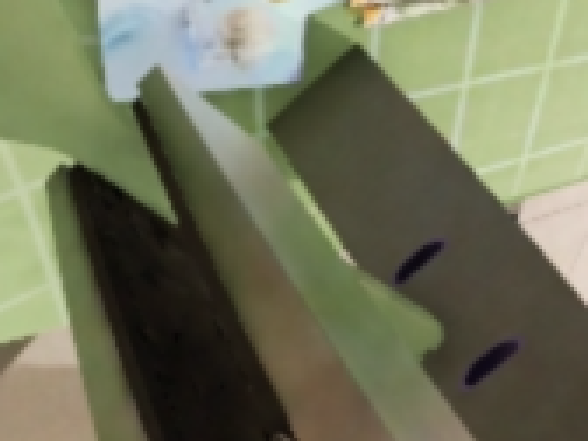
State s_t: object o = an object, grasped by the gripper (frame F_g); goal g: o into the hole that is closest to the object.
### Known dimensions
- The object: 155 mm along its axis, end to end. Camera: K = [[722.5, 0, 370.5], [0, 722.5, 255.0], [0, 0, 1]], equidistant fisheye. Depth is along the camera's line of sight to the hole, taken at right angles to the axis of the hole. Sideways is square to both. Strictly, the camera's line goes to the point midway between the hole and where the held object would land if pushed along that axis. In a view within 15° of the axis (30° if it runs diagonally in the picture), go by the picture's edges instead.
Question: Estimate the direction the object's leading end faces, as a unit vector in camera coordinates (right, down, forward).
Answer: [0.51, 0.39, 0.77]

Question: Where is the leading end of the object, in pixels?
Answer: (427, 351)

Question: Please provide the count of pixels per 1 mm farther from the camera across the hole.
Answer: 3.8

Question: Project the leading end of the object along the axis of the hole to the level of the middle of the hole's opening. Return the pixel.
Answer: (454, 366)

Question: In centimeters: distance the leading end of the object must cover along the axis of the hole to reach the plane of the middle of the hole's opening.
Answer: 1.58 cm

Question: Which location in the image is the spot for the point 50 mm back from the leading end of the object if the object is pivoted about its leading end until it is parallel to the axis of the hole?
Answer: (300, 278)

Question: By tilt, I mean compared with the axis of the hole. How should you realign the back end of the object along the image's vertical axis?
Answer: Tilt it down

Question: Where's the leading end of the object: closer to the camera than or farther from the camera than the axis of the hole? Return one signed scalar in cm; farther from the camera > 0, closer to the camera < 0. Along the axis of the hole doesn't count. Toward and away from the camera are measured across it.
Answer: +0.73

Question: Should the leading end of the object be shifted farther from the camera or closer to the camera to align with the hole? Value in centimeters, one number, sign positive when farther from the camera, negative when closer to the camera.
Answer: -0.73

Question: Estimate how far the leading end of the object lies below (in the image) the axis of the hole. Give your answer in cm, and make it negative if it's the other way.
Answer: +0.55

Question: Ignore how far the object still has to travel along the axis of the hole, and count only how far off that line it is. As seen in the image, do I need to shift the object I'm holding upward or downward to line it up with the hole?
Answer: upward

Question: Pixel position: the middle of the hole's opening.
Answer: (490, 361)

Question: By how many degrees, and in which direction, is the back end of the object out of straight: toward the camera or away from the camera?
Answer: 3.0°, away from the camera

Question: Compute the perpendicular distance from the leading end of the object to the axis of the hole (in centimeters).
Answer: 0.91 cm
